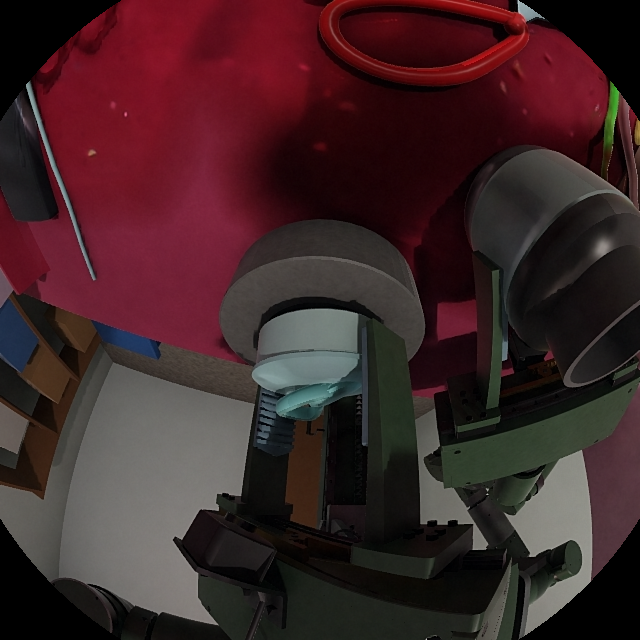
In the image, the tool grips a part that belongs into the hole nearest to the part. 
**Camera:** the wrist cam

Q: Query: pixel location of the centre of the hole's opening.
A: (320, 342)

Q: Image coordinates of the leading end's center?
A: (321, 339)

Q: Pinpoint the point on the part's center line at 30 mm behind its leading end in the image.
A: (321, 397)

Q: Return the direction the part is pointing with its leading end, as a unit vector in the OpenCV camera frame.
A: [0.00, -0.87, 0.48]

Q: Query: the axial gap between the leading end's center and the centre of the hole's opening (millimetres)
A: 7.9 mm

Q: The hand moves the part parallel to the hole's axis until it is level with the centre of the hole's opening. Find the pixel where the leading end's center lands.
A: (322, 327)

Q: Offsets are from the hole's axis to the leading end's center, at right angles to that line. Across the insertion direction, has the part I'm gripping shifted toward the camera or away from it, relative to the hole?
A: It has shifted toward the camera.

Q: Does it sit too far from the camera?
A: No.

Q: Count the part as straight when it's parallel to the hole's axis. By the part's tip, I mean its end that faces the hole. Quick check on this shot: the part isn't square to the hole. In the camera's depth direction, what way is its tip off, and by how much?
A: Toward the camera, 11.3°

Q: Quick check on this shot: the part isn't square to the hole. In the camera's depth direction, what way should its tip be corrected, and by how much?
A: Away from the camera, 11.3°

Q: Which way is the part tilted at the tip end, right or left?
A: Left

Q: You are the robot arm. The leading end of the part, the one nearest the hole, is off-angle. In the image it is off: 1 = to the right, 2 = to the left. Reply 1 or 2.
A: 2

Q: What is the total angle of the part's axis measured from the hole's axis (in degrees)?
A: 12.0 degrees
